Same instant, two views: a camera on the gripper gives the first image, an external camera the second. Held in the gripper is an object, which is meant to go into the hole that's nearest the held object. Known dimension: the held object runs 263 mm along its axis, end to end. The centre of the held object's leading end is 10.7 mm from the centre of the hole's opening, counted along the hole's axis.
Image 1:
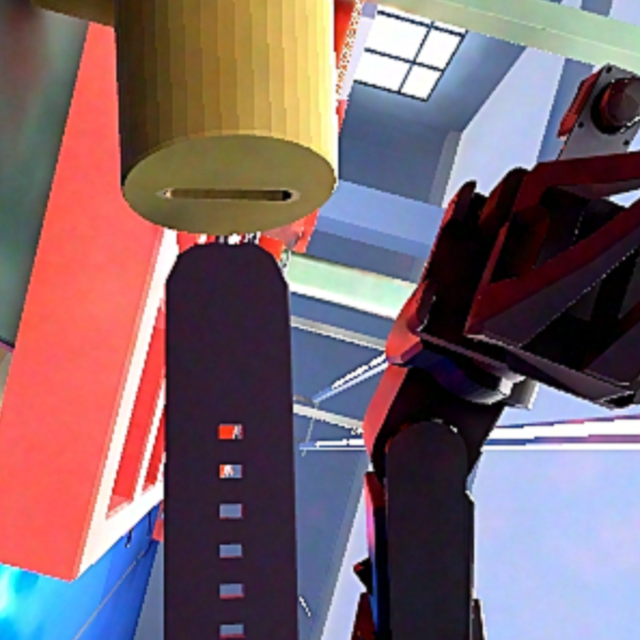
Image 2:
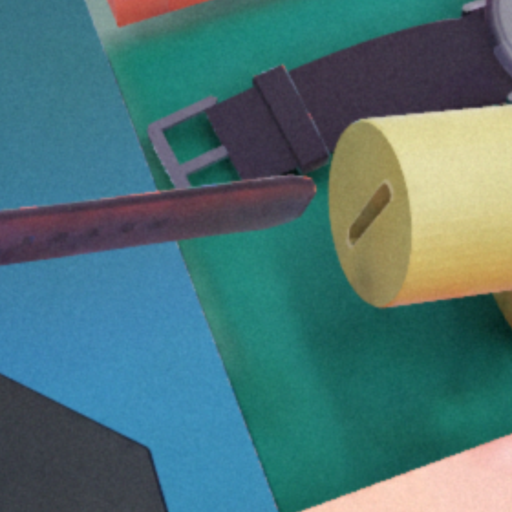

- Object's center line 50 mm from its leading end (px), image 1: (236, 554)
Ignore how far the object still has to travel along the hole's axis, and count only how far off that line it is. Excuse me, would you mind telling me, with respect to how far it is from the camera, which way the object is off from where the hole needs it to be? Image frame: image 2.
Too far from the camera
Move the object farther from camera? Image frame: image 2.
No
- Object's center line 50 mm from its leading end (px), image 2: (56, 221)
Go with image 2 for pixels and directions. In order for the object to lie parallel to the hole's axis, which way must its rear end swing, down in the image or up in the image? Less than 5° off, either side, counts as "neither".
neither
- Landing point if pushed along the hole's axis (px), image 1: (223, 178)
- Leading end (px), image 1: (225, 245)
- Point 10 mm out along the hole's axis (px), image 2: (321, 219)
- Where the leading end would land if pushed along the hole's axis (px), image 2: (357, 193)
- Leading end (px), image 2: (307, 199)
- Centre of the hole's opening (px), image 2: (368, 214)
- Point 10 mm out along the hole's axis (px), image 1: (231, 253)
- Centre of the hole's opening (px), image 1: (229, 194)
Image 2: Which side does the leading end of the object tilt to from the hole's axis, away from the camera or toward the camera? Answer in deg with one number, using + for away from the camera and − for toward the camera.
-1
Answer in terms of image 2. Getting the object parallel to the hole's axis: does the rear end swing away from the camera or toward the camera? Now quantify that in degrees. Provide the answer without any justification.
Toward, 1°
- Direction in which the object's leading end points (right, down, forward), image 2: [0.93, -0.09, 0.37]
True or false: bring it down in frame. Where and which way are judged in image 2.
True
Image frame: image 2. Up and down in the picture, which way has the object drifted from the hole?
Up
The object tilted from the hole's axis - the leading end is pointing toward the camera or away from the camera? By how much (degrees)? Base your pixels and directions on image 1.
Away, 2°
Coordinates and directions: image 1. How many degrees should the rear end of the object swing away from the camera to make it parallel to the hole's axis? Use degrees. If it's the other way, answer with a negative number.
2
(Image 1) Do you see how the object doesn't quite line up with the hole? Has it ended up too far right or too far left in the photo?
It's ended up too far left.
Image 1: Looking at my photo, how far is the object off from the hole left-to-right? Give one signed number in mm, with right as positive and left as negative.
-1 mm
